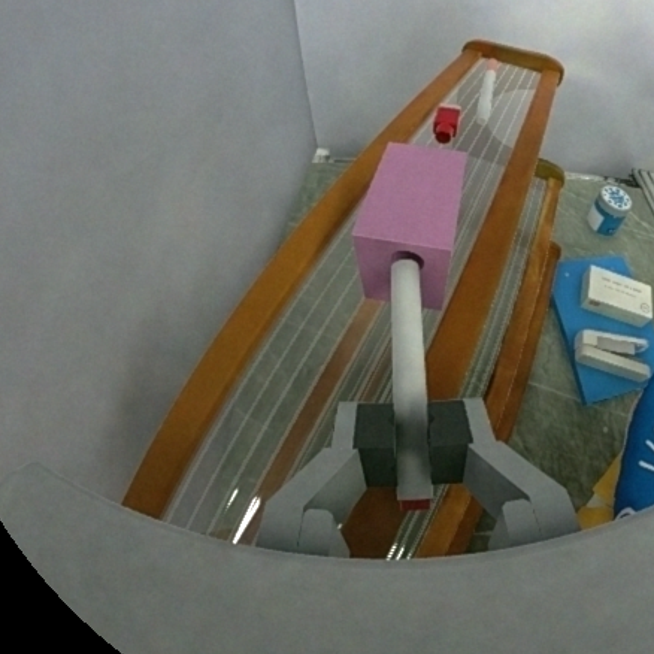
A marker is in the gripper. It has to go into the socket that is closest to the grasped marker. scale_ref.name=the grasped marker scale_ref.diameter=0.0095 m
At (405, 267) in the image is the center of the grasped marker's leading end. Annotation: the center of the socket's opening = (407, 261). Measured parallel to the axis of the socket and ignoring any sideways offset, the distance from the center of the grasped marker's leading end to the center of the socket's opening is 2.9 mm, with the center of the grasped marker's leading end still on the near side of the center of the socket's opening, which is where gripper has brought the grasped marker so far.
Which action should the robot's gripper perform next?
Swing the marker's rear end 12° to the left and 4° away from the viewer, pivoting on its leading end. Then slide it straight in.
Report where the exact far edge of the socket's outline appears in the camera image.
(405, 270)
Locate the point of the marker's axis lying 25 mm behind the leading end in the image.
(407, 332)
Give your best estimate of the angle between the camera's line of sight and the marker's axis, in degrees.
54
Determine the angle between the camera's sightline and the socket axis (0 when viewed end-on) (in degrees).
56
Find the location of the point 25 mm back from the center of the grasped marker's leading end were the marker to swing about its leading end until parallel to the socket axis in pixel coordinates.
(389, 331)
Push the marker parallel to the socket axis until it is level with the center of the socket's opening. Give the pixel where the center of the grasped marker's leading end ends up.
(406, 261)
